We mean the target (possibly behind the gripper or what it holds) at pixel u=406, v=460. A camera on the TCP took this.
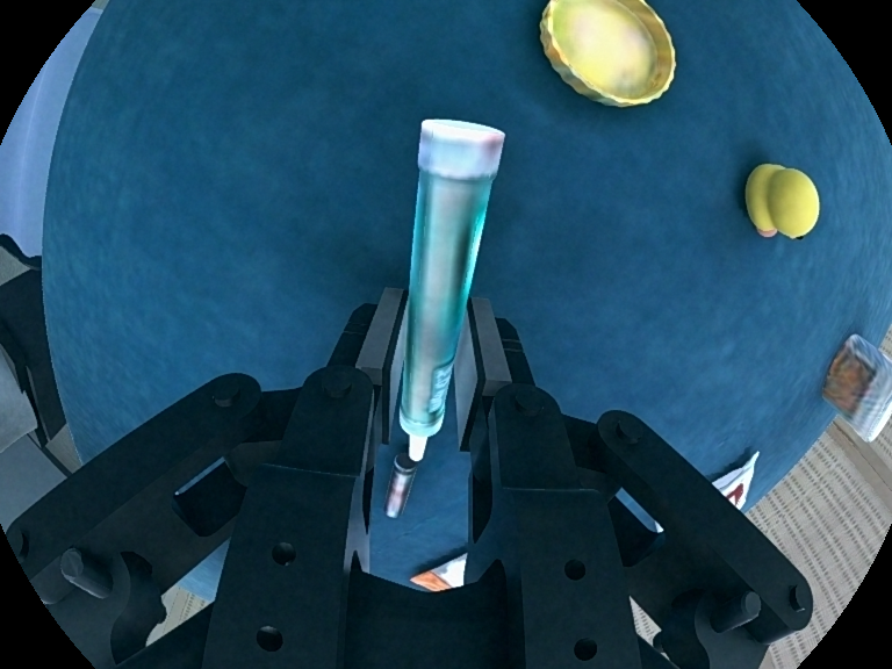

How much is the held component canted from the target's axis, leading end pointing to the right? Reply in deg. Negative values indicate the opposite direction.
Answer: +4

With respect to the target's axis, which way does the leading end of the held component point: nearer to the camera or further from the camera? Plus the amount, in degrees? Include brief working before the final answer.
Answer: Leading end at (416, 455)
50 mm back along its center line: (424, 389)
If it were straight, that would be at (442, 364)
The difference has a component of 23.0 px nearer to the camera
At about 1.59 px/mm, that's 23.0 / 1.59 = 14.5 mm
Its tail end leans asin(14.5 / 50) = 17° that way, so its leading end points further from the camera
Final answer: 17 degrees further

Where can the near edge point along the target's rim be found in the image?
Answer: (404, 468)

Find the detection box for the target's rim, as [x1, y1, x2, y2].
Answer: [396, 453, 416, 468]

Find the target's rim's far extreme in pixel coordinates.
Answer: (408, 453)

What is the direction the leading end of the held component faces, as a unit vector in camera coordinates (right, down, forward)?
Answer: [-0.13, 0.72, 0.68]

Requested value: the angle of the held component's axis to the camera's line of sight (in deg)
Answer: 26

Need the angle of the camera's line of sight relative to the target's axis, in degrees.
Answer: 41

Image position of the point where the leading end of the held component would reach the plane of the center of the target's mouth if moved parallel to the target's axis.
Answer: (413, 462)
